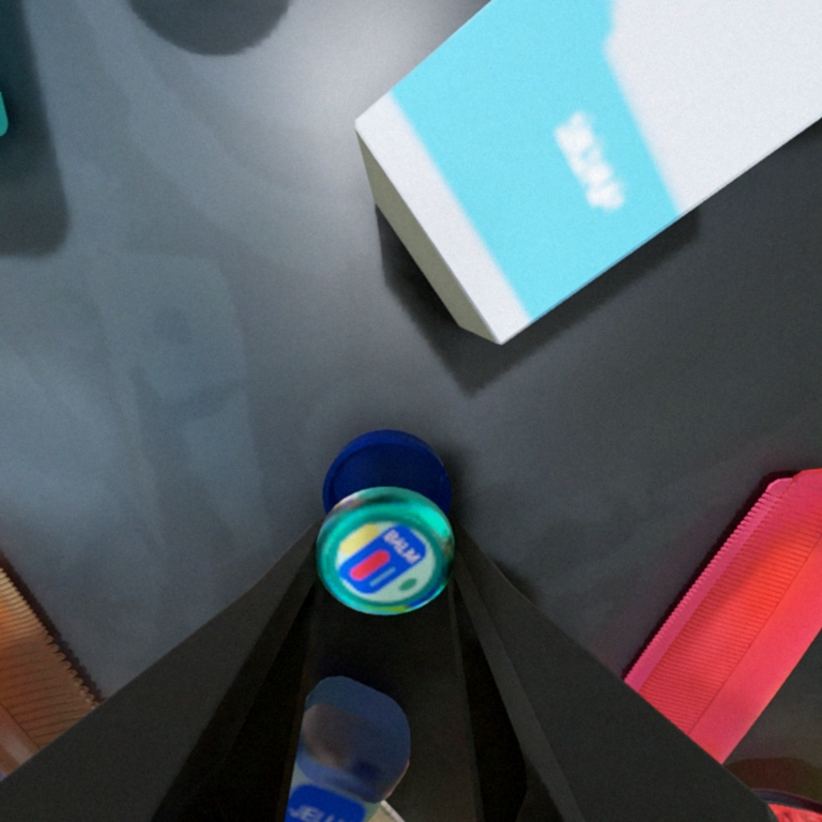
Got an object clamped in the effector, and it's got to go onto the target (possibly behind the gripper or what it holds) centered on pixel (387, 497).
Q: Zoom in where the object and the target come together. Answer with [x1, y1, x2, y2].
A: [190, 320, 560, 690]
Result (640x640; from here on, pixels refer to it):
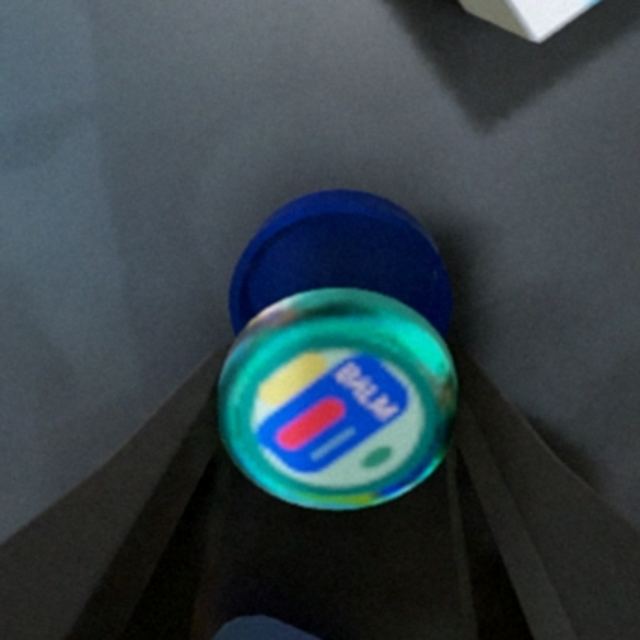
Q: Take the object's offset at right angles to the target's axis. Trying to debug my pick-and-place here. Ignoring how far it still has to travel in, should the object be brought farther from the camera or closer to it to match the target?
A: Closer
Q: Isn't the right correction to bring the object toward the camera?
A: Yes
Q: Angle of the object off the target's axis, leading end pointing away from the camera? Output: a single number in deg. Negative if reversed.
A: -2
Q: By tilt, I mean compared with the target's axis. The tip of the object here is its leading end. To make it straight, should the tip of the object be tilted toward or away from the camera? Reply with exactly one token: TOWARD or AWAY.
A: AWAY
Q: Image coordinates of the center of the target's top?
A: (340, 307)
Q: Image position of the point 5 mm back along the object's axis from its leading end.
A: (338, 413)
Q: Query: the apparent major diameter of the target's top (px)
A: 224 px
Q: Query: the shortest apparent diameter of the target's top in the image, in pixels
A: 198 px
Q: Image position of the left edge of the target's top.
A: (226, 301)
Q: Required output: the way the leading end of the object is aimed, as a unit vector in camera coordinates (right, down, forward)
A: [-0.04, -0.33, 0.94]
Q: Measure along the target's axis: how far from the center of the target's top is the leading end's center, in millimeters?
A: 3.6 mm
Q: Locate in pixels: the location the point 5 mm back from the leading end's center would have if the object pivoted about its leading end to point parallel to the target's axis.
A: (338, 411)
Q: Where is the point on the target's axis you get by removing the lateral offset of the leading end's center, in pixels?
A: (339, 319)
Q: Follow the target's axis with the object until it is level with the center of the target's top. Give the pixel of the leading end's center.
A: (340, 376)
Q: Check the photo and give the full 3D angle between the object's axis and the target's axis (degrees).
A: 2 degrees
